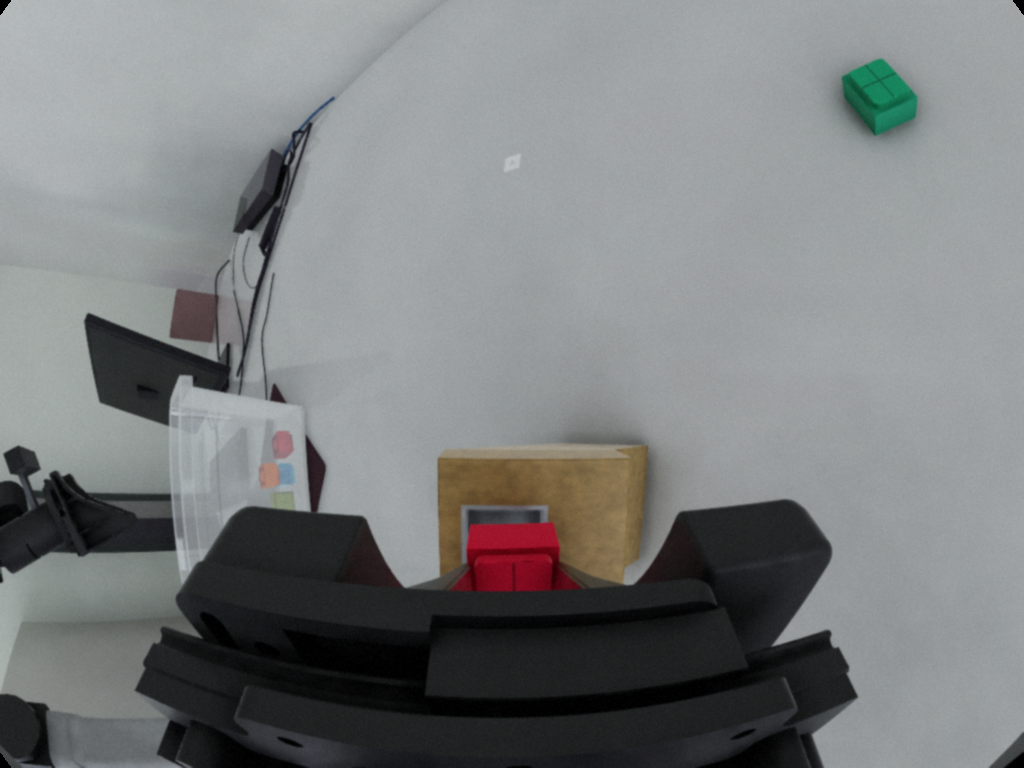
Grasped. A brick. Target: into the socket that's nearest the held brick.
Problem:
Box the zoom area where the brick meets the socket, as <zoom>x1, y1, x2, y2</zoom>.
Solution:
<zoom>400, 460, 590, 650</zoom>
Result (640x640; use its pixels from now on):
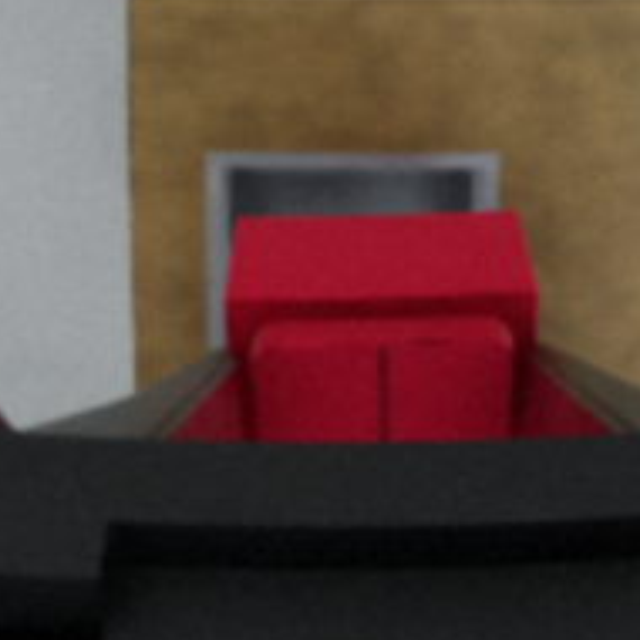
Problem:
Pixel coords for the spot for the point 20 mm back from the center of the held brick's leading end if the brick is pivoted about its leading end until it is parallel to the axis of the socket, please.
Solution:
(384, 404)
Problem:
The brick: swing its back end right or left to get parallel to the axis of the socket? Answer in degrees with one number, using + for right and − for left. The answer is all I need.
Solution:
1
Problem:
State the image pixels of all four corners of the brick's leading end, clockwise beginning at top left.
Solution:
(236, 216), (517, 209), (512, 436), (250, 443)
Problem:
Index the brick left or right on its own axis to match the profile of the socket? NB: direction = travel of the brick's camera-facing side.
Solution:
Right
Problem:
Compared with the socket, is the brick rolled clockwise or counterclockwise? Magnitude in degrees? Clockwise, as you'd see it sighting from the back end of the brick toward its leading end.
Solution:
Counterclockwise, 2 degrees
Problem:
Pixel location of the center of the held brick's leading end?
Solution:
(379, 333)
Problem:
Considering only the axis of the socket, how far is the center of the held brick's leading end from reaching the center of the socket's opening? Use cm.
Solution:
1.51 cm
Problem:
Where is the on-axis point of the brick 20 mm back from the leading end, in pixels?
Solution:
(384, 428)
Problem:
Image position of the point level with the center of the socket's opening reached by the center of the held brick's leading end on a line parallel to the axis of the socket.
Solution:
(376, 289)
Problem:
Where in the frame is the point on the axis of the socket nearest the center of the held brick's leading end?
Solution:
(352, 334)
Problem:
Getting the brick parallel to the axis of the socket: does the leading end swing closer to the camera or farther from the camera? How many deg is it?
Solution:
Farther, 9 degrees
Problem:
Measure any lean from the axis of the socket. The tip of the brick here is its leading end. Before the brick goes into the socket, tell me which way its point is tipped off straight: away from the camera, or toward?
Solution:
Toward
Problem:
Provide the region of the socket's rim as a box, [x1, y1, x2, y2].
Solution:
[220, 166, 483, 403]
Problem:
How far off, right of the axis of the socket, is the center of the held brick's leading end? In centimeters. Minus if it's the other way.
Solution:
0.31
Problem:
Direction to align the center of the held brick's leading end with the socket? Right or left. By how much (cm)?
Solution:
Left, 0.31 cm
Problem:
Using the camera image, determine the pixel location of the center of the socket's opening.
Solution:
(351, 289)
